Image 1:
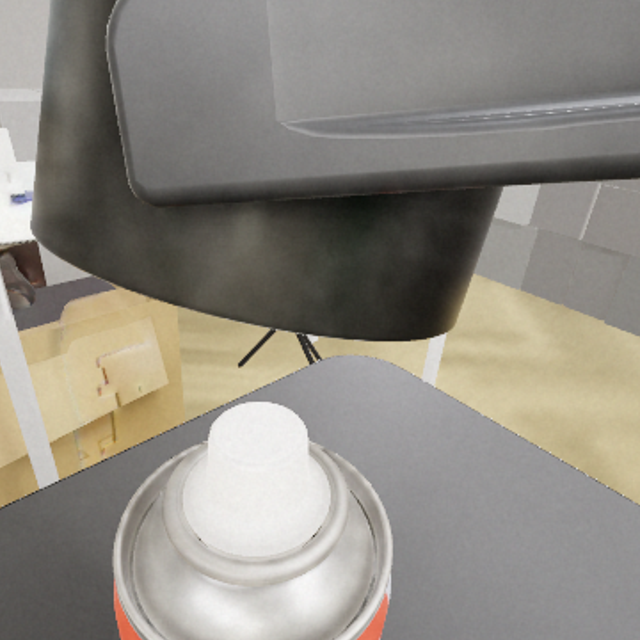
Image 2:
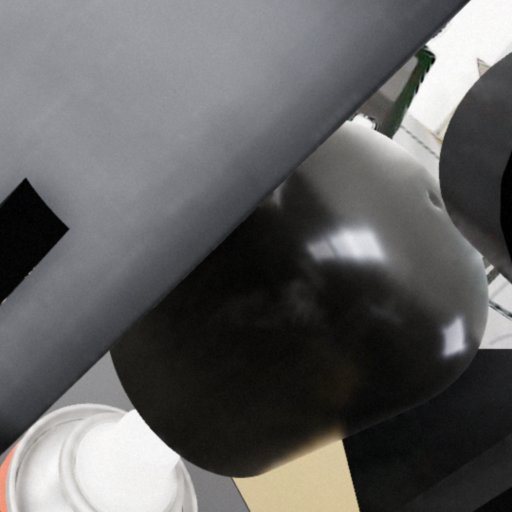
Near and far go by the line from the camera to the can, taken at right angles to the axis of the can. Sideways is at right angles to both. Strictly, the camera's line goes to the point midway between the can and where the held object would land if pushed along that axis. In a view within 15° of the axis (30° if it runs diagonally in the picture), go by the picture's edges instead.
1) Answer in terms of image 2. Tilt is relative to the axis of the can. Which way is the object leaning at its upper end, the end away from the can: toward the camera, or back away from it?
Toward the camera

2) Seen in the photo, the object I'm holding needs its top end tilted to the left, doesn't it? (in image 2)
Yes

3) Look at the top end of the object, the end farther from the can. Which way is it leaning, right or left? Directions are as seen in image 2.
Right

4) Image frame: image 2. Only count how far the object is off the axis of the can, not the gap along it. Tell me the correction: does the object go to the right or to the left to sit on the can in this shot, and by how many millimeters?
To the right, 2 millimeters

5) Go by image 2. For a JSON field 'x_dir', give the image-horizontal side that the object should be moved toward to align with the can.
right
